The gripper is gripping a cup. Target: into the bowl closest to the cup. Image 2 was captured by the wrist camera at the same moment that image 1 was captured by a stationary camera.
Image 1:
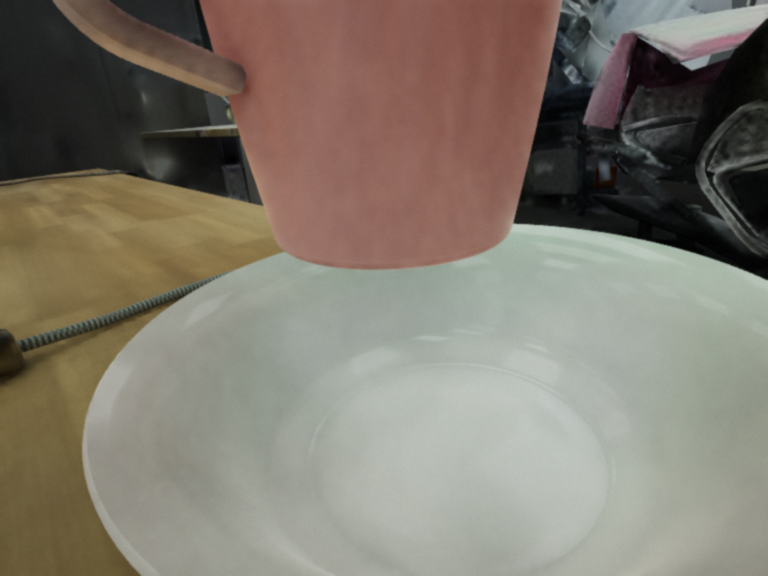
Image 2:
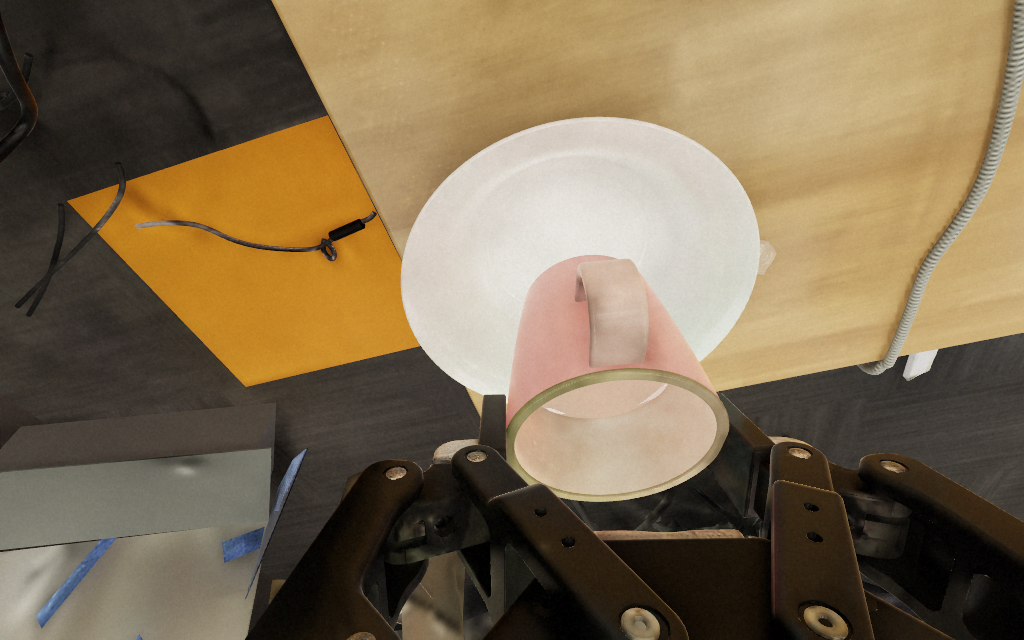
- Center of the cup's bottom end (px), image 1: (392, 232)
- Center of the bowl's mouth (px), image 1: (447, 305)
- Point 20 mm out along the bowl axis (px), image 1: (445, 228)
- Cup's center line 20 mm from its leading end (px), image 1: (388, 136)
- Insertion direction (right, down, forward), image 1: [0.08, 0.92, 0.38]
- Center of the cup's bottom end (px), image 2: (585, 304)
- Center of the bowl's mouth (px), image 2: (578, 299)
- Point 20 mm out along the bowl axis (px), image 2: (584, 328)
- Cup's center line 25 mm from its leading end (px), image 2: (594, 348)
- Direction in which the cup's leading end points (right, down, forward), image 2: [-0.02, -0.66, 0.75]
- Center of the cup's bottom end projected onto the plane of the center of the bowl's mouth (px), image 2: (578, 272)
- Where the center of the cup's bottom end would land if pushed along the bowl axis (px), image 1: (400, 322)
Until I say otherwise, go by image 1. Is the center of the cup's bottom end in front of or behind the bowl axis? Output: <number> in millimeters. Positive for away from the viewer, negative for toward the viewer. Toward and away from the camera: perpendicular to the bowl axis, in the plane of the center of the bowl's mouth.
-8.2
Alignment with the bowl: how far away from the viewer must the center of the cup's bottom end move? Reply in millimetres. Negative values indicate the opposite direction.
8.2
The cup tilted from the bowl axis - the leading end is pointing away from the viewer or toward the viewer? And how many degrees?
0.1° away
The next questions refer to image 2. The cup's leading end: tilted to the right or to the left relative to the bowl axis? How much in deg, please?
1.2° right
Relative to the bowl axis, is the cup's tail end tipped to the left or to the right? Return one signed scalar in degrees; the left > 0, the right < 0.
1.2
